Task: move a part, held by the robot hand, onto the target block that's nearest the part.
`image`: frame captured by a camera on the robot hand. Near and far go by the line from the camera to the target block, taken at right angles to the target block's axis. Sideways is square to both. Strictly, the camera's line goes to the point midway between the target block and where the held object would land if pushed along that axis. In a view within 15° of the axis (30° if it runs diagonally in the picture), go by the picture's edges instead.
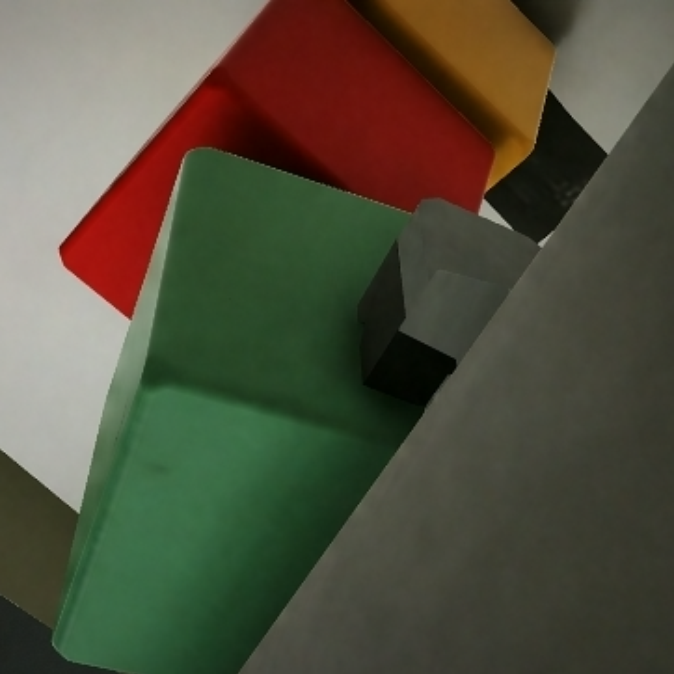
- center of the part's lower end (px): (302, 327)
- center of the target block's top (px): (244, 277)
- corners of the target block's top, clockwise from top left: (212, 69), (460, 295), (269, 438), (47, 259)
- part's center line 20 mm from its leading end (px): (301, 418)
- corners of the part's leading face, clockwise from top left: (189, 135), (522, 244), (390, 476), (104, 401)
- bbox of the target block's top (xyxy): [47, 69, 460, 438]
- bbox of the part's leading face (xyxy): [104, 135, 522, 476]
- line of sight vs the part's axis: 36 deg
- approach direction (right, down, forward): [0.24, -0.62, 0.75]
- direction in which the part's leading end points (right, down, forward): [-0.03, -0.63, 0.78]
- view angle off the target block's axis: 39 deg
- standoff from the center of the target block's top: 9.3 mm
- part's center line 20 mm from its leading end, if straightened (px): (261, 416)
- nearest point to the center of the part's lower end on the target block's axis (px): (225, 312)
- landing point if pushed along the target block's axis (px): (319, 291)

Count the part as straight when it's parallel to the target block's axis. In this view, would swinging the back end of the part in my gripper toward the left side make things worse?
No

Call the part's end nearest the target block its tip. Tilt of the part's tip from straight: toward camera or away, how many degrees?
Away, 7°

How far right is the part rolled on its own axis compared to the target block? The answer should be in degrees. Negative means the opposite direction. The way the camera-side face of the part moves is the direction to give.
-20

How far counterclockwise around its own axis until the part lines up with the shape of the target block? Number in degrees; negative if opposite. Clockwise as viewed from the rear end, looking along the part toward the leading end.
-20

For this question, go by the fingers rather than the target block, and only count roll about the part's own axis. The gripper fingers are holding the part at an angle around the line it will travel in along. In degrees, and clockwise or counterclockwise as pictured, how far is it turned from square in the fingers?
6 degrees, counterclockwise

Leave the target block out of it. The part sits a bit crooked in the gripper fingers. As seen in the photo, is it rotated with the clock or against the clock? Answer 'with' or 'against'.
against

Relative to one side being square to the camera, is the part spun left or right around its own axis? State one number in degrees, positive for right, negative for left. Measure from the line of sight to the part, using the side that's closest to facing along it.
+19
